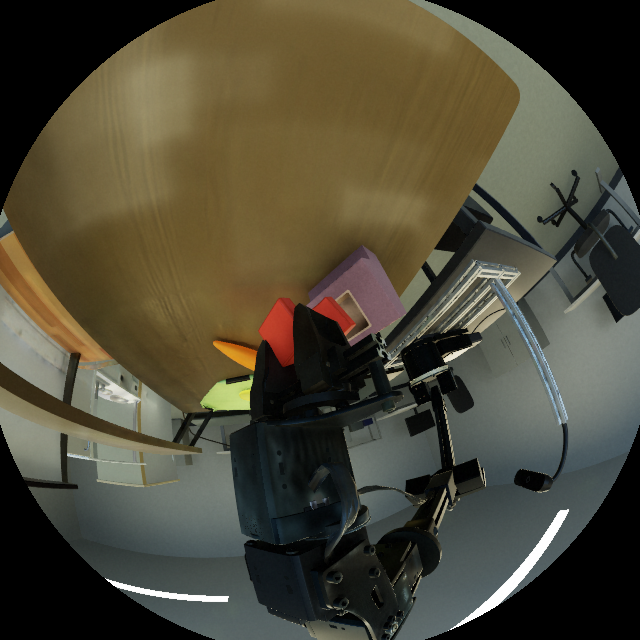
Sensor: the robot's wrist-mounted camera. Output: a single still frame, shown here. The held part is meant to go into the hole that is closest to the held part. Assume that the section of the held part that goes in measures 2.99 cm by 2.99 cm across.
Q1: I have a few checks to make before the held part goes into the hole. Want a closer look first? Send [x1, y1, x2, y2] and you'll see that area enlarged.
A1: [250, 230, 410, 390]
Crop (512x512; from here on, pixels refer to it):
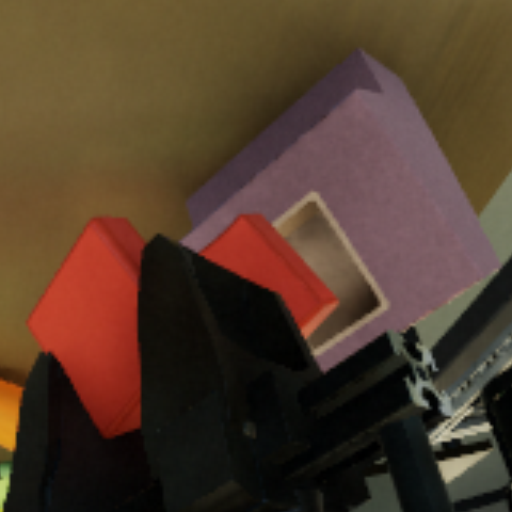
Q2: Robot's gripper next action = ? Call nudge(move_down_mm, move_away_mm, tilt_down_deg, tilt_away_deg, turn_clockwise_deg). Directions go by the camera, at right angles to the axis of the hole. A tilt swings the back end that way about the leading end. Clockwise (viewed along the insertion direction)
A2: nudge(-0.3, 3.7, 3, 0, 12)
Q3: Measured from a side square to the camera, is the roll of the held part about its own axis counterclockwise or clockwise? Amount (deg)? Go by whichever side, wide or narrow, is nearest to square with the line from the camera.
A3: 32.7° counterclockwise
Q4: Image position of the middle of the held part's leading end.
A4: (264, 297)
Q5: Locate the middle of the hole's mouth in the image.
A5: (302, 284)
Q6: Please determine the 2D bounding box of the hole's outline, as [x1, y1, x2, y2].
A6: [229, 197, 382, 365]
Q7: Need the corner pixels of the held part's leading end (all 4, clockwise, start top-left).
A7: (261, 210), (342, 300), (266, 382), (195, 294)
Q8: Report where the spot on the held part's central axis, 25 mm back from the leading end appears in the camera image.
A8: (203, 310)
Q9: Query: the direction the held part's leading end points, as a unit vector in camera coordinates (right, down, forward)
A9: [0.57, -0.10, 0.81]
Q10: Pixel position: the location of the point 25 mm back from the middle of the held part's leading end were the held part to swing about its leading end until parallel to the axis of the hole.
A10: (206, 316)
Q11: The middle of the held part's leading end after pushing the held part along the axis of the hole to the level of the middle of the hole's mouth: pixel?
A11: (313, 281)
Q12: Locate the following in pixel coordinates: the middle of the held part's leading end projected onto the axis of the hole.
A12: (252, 300)
